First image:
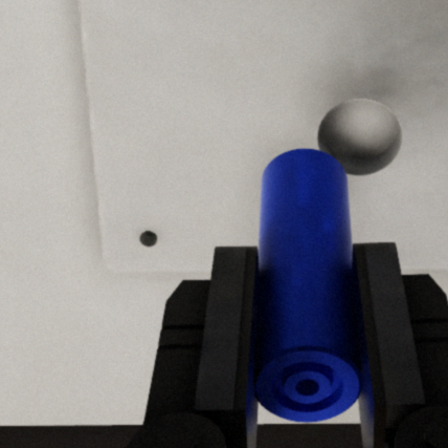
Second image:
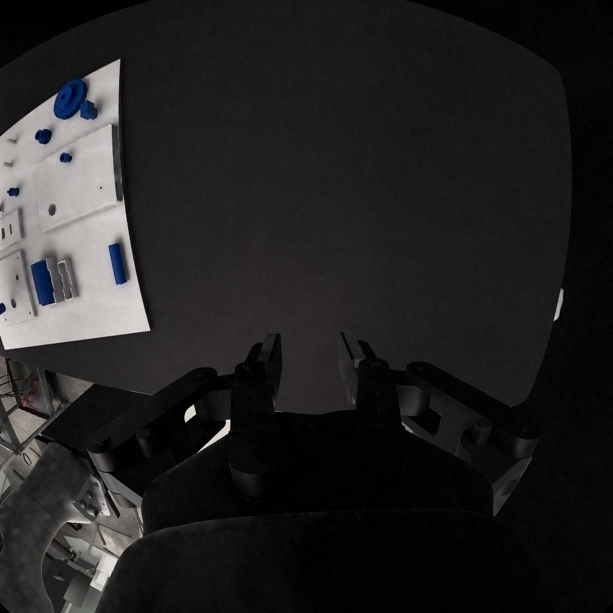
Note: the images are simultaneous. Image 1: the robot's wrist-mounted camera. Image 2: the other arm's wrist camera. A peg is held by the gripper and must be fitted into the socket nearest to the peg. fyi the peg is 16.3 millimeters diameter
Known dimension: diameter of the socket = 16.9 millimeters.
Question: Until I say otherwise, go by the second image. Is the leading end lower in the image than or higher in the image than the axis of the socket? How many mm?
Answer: lower, 0.2 mm
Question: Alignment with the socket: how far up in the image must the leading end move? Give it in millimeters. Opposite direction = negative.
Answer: 0.2
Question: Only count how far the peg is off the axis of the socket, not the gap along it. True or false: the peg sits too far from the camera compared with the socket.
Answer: True
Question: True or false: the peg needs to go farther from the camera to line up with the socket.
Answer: False
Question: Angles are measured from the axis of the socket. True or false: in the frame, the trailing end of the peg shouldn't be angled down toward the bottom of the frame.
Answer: True
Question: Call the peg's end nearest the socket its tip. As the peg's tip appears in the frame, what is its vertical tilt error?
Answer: Tip tilted up
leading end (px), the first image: (304, 181)
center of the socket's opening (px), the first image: (360, 137)
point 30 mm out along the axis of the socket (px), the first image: (368, 213)
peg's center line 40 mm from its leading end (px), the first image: (306, 342)
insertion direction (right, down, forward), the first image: [0.00, -0.37, 0.93]
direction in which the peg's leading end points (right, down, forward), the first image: [-0.02, -0.52, 0.86]
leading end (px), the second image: (3, 307)
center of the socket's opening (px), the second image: (13, 303)
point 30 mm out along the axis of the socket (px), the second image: (0, 307)
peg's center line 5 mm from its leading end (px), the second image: (1, 308)
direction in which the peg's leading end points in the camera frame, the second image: [-0.05, -0.41, 0.91]
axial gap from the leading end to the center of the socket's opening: 17.7 mm
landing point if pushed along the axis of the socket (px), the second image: (10, 304)
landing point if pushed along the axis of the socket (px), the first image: (304, 140)
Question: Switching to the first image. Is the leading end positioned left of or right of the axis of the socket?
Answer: left
